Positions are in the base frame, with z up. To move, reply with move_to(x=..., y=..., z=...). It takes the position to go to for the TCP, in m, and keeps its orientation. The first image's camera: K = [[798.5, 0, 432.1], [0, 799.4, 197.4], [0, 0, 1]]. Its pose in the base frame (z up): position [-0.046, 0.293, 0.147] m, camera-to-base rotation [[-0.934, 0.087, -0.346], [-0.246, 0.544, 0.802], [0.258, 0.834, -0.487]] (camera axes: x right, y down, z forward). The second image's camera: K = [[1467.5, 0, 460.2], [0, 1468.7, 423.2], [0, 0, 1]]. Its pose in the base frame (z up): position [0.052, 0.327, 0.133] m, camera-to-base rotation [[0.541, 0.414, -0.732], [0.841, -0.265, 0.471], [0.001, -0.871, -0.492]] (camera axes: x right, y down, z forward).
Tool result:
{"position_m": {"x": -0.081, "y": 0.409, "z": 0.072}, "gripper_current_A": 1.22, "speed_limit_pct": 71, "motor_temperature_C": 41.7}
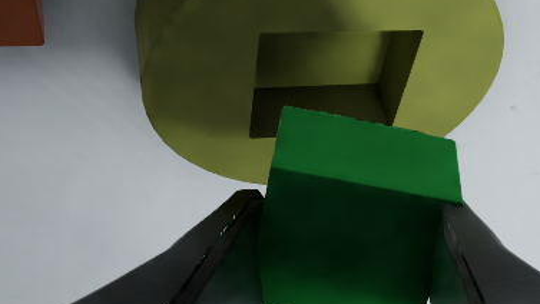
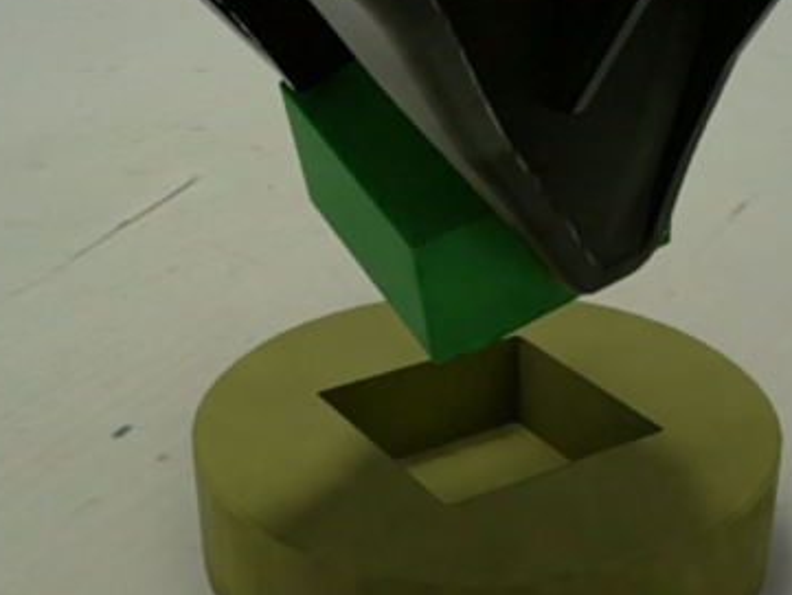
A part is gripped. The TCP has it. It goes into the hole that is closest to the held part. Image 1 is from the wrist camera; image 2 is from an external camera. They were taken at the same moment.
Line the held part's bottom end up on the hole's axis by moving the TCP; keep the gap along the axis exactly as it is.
move_to(x=-0.081, y=0.409, z=0.072)
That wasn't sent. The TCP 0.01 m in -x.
move_to(x=-0.091, y=0.409, z=0.072)
